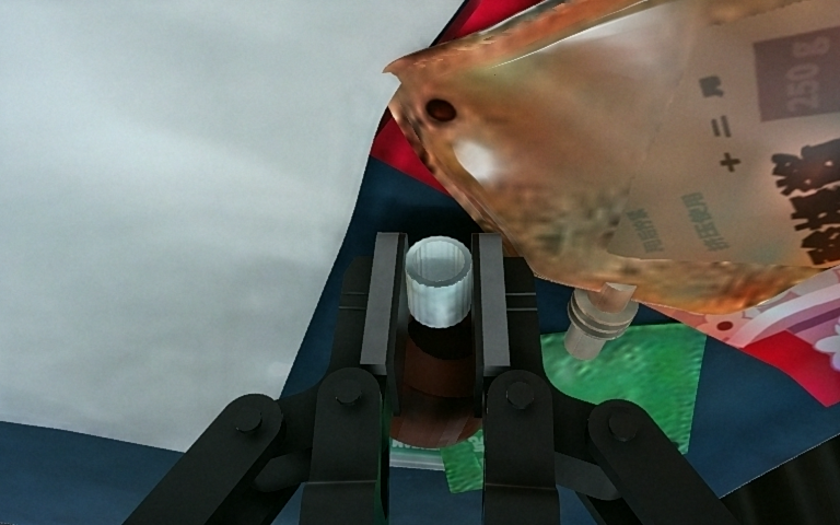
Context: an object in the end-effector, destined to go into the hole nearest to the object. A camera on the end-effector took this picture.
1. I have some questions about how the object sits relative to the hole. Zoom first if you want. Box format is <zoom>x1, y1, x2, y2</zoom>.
<zoom>340, 220, 520, 400</zoom>
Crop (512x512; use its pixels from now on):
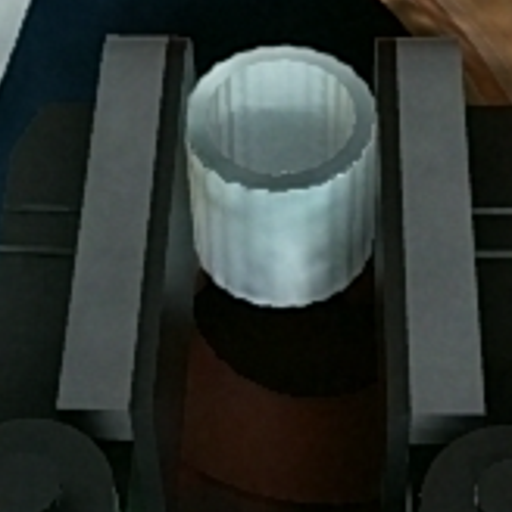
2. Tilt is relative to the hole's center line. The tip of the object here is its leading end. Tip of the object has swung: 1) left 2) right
2
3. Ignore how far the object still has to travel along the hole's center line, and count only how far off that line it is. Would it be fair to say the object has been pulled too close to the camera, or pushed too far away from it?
pushed
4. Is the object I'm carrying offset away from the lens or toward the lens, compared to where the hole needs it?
It's offset away from the lens.
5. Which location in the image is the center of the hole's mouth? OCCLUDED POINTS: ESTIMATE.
(301, 300)
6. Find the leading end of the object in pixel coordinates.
(284, 237)
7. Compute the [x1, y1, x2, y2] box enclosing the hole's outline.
[188, 208, 412, 398]
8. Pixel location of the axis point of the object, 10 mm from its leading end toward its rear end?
(281, 166)
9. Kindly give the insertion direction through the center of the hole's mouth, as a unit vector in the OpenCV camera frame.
[-0.18, 0.62, 0.76]
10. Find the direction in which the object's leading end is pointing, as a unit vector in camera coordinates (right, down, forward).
[0.04, 0.64, 0.77]
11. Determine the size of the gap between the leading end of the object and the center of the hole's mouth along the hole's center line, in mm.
5.5
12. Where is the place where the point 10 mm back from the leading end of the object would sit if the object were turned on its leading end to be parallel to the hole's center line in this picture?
(308, 168)
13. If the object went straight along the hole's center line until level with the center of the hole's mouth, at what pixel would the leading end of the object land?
(271, 272)
